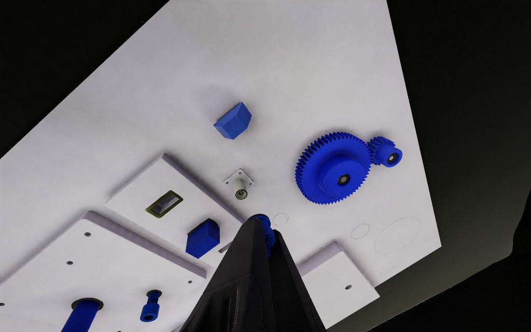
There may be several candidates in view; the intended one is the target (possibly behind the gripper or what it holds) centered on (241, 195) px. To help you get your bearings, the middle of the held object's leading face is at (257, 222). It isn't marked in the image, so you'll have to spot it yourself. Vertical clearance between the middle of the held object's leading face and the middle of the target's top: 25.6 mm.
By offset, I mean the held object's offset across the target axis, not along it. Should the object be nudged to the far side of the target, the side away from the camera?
No
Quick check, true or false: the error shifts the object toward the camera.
False
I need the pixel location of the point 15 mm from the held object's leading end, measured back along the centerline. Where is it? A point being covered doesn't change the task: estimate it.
(263, 243)
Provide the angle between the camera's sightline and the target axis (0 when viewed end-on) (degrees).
36.8
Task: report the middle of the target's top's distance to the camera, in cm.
13.4 cm
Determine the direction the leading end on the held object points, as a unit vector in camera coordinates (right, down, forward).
[-0.25, -0.46, 0.85]
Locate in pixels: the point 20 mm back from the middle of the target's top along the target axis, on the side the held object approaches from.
(245, 214)
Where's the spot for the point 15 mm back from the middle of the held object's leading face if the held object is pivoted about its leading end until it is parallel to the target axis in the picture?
(263, 243)
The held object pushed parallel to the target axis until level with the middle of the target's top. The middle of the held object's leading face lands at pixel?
(250, 196)
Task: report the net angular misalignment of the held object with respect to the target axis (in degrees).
1.6
